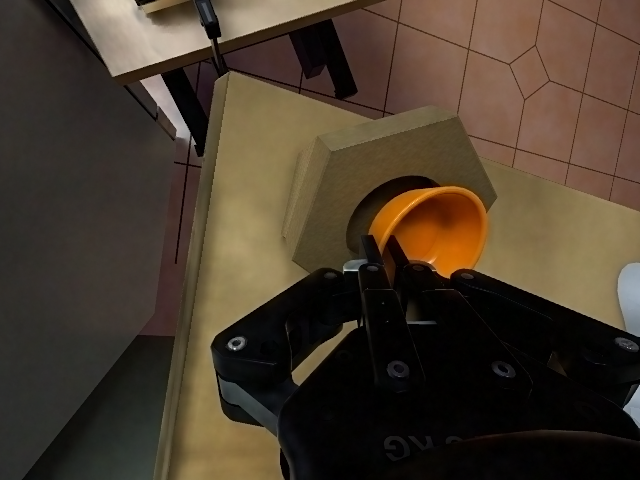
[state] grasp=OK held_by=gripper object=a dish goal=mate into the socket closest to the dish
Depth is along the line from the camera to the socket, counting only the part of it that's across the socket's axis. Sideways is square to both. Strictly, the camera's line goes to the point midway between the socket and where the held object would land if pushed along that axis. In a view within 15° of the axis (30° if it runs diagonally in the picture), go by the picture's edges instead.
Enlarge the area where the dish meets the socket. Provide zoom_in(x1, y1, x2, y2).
zoom_in(310, 120, 500, 310)
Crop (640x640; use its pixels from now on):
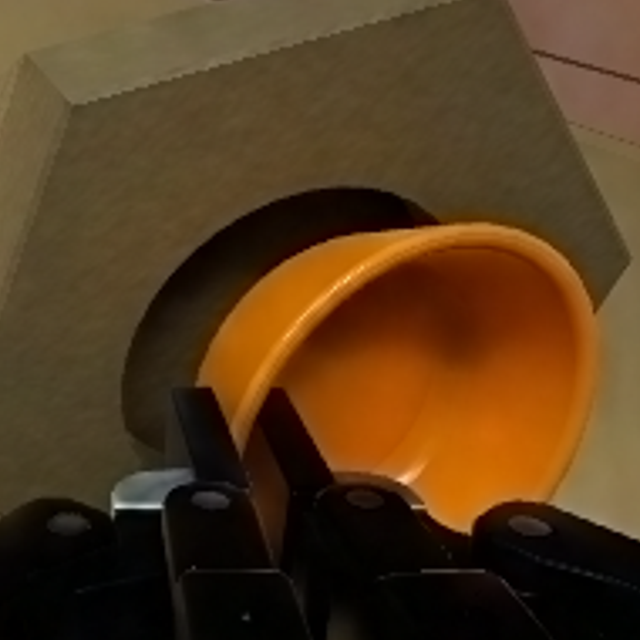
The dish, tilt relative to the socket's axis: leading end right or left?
Left
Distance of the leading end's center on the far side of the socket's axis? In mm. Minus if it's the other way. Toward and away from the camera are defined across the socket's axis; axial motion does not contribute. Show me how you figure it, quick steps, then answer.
Leading end at (324, 385), socket at (298, 363)
Gap along the axis ≈ 6.2 mm
Pushed straight in, it lands at (309, 368)
Its miss has a component of 11.1 px farther from the camera
Scale that way ≈ 3.72 px/mm
Offset = 11.1 / 3.72 = 3.0 mm
=> +3.0
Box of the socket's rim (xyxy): [120, 187, 467, 508]
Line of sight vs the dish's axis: 44°
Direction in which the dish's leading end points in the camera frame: [-0.35, -0.41, 0.84]
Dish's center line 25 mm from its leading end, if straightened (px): (393, 462)
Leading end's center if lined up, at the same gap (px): (312, 380)
